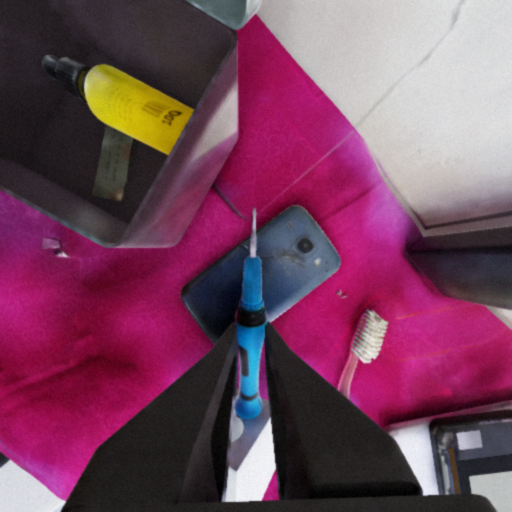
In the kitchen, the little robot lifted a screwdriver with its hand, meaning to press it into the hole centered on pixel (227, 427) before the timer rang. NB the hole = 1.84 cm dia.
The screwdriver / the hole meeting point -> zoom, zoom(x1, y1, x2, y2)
zoom(130, 290, 330, 490)
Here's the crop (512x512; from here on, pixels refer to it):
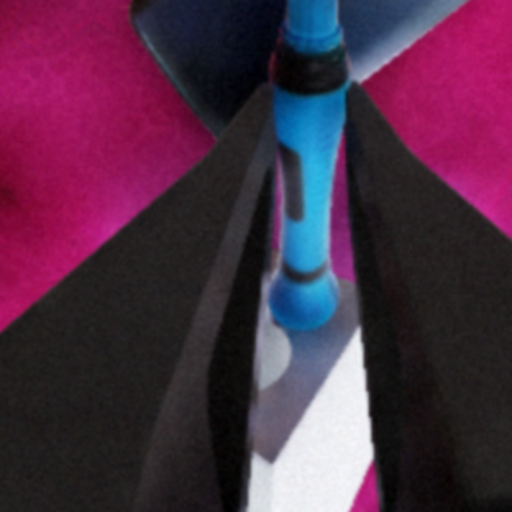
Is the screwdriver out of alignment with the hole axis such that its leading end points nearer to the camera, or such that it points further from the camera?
further
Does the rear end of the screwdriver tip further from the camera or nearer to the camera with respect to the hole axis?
nearer
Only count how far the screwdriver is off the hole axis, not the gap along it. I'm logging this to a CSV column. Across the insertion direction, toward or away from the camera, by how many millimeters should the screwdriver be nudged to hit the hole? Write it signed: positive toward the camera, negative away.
10
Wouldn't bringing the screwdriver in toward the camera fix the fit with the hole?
Yes
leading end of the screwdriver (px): (303, 296)
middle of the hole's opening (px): (249, 352)
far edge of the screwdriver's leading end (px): (302, 262)
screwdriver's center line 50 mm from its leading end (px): (308, 123)
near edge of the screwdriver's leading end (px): (304, 335)
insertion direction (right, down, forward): [-0.02, 1.00, 0.01]
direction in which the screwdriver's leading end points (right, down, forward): [-0.03, 0.96, 0.28]
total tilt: 16°
